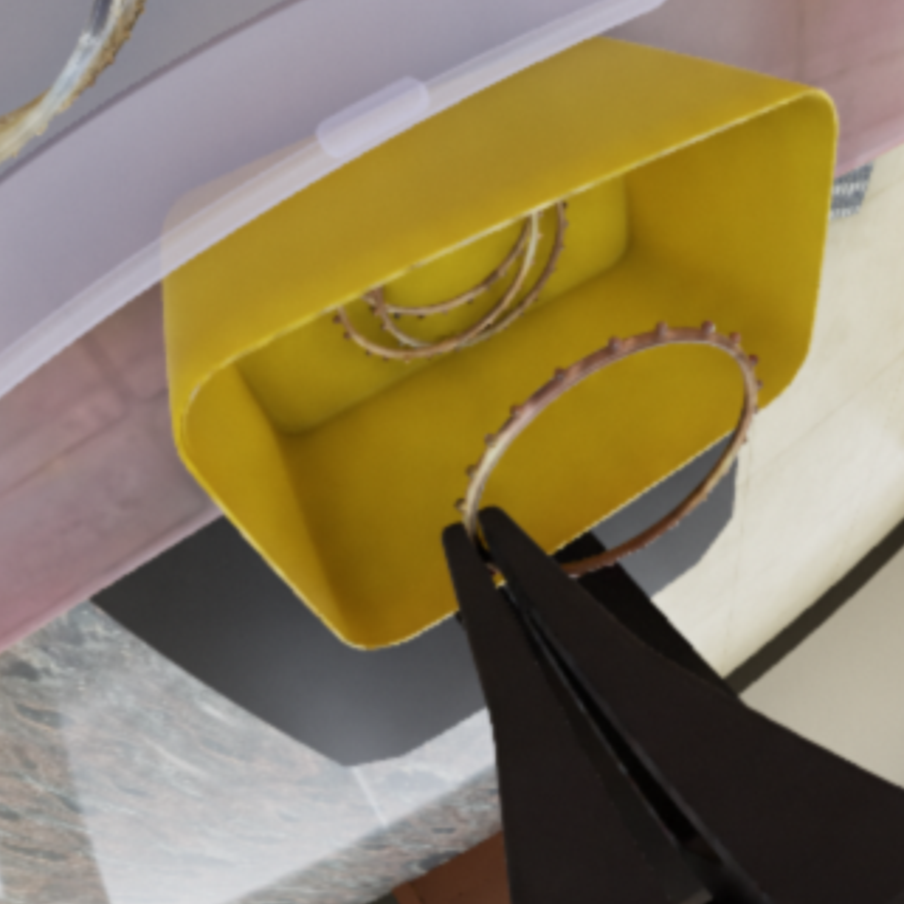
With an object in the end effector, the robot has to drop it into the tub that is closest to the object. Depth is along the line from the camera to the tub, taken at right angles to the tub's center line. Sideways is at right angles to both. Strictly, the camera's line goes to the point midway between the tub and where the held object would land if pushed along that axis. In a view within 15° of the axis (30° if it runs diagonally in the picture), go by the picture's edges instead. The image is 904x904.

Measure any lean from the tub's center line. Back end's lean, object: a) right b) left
b

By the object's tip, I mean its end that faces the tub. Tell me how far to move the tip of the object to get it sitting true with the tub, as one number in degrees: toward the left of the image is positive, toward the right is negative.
6°

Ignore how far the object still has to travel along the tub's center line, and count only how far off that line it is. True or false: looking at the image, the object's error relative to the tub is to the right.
False
